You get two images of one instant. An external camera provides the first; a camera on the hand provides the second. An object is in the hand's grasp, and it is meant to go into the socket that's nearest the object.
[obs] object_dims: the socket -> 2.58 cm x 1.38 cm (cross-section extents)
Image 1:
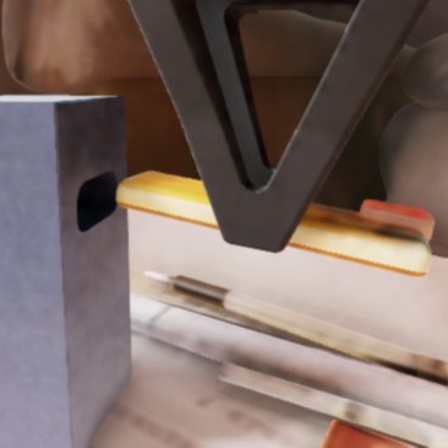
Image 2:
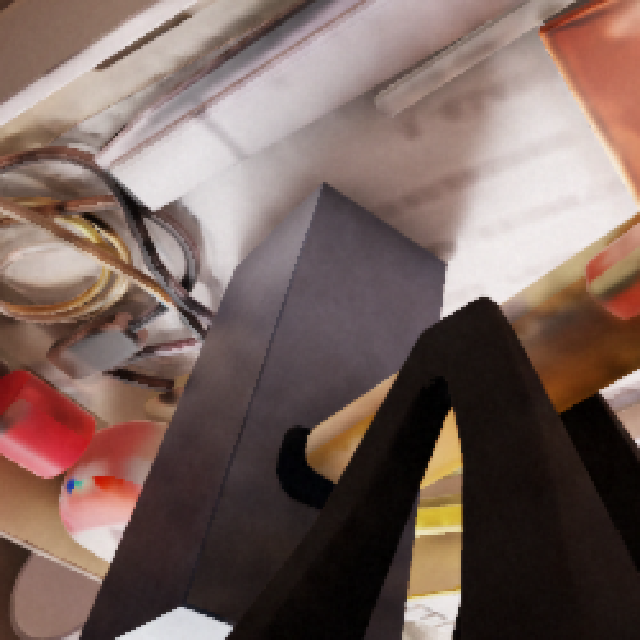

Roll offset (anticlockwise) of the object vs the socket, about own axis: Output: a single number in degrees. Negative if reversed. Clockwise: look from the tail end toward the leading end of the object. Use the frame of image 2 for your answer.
-2

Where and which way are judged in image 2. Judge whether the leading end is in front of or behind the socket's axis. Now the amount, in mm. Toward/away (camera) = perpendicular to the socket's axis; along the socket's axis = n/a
in front, 4.8 mm

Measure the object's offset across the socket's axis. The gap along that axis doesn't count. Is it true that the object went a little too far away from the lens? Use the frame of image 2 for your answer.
No

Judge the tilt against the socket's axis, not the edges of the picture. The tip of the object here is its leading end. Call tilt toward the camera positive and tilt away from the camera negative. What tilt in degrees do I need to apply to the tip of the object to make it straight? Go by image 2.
-8°

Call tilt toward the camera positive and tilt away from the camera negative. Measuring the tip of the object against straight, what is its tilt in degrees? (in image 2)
+8°

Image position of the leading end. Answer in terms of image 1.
(129, 186)

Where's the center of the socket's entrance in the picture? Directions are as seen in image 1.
(99, 199)

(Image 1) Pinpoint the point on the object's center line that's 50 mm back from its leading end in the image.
(306, 223)

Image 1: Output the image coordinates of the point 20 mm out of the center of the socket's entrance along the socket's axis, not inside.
(164, 204)

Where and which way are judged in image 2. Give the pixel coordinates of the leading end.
(342, 474)

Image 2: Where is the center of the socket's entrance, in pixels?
(335, 479)

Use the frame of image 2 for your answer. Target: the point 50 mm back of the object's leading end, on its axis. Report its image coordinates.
(558, 343)

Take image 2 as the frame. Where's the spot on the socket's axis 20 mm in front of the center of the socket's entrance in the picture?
(400, 442)

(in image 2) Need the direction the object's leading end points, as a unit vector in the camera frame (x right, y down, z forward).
[-0.71, 0.57, 0.42]

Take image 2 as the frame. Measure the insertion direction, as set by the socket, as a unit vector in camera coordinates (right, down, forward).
[-0.64, 0.54, 0.54]

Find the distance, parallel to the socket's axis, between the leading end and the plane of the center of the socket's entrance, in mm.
8.2 mm

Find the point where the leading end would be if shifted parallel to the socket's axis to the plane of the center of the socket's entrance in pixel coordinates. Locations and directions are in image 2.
(317, 489)

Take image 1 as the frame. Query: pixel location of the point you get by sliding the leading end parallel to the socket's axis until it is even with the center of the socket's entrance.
(103, 184)
